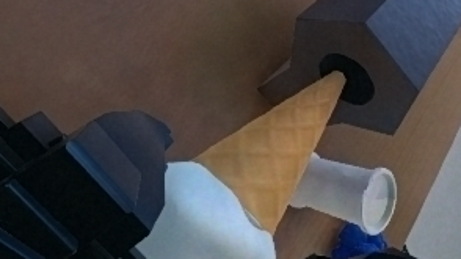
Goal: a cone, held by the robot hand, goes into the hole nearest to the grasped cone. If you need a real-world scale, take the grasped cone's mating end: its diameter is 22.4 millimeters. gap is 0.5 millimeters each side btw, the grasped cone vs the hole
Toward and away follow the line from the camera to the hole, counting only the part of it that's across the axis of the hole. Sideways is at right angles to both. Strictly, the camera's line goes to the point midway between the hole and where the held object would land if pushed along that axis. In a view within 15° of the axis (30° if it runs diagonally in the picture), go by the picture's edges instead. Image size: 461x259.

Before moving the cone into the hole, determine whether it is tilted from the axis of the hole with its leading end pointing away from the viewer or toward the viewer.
Toward

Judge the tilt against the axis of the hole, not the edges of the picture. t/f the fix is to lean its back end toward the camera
true

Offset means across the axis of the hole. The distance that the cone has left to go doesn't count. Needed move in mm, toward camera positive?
-5 mm

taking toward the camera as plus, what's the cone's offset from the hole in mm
+5 mm

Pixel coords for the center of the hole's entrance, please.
[345, 80]

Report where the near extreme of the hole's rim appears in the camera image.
[359, 64]

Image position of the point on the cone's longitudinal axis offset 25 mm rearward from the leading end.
[295, 126]

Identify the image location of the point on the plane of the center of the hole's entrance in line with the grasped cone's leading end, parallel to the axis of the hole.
[346, 68]

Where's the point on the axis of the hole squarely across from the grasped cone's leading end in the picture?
[340, 86]
